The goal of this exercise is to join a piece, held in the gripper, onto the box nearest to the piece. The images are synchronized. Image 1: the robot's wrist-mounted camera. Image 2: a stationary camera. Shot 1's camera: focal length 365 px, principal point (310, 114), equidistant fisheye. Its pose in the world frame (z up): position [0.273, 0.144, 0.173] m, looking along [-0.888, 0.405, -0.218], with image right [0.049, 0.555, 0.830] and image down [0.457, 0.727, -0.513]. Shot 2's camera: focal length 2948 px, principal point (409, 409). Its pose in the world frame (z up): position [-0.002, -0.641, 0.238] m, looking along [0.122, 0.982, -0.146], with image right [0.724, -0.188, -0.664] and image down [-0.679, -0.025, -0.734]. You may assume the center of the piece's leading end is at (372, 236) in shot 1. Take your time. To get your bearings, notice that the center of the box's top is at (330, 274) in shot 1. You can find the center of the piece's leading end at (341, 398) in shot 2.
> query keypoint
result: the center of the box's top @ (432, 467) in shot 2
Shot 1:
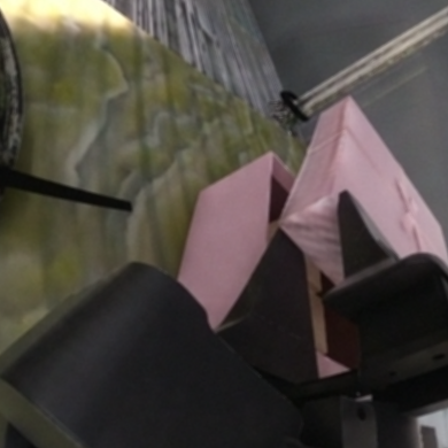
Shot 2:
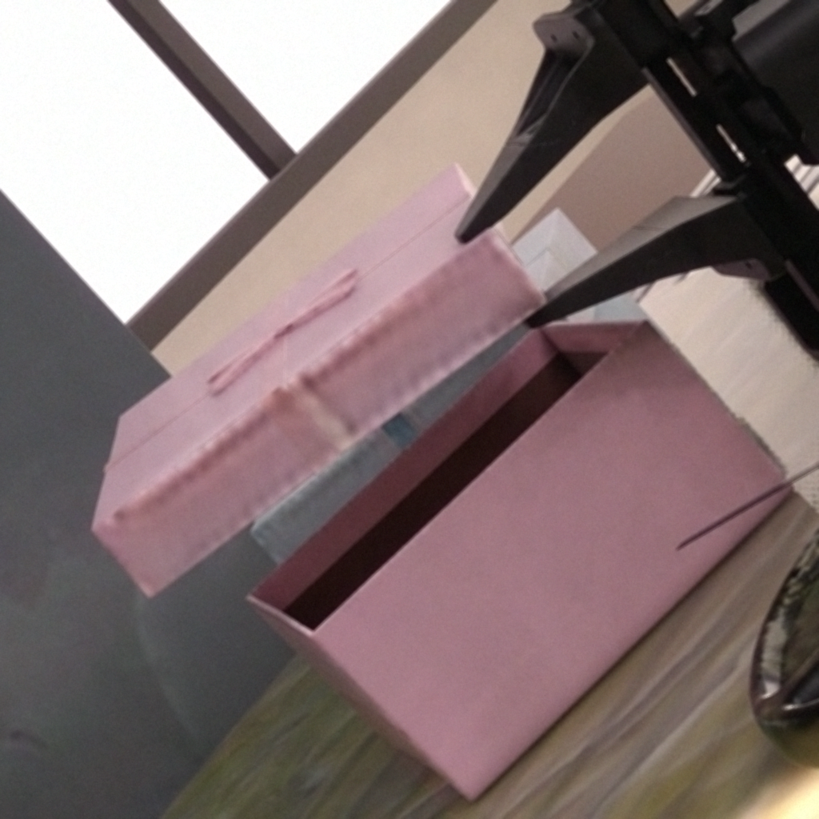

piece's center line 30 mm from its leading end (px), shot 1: (410, 216)
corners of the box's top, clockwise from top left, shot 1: (271, 148), (363, 250), (391, 392), (260, 321)
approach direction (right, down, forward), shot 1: [-0.83, 0.51, 0.22]
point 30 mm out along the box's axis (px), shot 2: (373, 401)
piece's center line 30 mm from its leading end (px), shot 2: (285, 327)
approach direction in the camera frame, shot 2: [0.66, 0.73, 0.15]
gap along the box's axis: 39.4 mm
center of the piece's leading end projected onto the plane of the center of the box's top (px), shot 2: (420, 484)
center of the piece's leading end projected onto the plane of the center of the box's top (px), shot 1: (323, 260)
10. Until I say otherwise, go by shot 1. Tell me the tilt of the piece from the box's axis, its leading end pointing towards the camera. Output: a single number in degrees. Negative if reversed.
-5
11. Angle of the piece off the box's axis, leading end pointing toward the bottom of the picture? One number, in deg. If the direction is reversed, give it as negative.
0
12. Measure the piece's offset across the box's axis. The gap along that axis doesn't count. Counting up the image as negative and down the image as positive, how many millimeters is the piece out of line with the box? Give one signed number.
-11.8 mm
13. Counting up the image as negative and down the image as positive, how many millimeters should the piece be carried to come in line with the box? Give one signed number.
+11.8 mm
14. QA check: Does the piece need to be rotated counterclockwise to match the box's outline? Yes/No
Yes
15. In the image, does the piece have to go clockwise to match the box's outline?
No.
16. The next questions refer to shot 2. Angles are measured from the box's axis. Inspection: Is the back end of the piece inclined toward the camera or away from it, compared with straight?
The back end is inclined 4° toward the camera.
